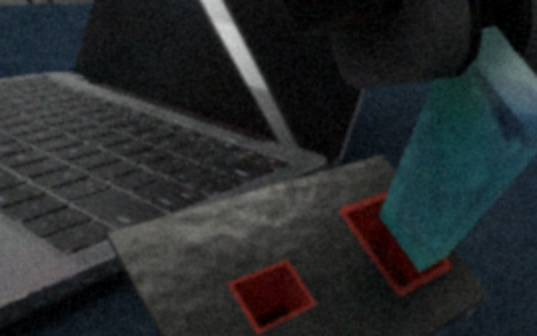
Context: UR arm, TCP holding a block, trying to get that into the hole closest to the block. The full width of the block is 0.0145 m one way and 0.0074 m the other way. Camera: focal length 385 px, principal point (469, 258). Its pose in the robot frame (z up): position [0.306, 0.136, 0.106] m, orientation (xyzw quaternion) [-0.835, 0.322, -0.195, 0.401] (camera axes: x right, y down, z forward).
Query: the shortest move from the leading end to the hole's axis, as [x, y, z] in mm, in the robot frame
[-1.2, 2.2, 1.1]
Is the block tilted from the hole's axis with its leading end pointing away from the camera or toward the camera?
away
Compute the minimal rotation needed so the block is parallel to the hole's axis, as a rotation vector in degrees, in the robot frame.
[-6, 3, 2]
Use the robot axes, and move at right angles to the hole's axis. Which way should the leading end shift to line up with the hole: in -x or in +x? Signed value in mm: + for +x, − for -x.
-1
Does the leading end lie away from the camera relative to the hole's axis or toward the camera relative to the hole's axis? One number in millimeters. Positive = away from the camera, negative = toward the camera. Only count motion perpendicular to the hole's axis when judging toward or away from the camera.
0
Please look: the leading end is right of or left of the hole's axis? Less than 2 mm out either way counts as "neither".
right
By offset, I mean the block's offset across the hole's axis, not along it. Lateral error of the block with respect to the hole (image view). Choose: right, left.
Right
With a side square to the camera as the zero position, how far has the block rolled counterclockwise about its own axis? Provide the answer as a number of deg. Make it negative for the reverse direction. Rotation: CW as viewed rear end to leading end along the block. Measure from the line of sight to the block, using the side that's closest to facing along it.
-25
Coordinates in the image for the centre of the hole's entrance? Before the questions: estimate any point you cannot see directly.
(396, 238)
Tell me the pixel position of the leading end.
(412, 236)
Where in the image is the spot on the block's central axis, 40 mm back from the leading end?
(504, 89)
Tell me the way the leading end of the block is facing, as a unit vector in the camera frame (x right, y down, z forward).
[-0.39, 0.38, 0.84]
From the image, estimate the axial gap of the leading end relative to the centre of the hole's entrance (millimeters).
4 mm
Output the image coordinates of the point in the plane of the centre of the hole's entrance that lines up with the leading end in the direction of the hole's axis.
(408, 245)
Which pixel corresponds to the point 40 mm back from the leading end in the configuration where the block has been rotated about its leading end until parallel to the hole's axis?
(500, 62)
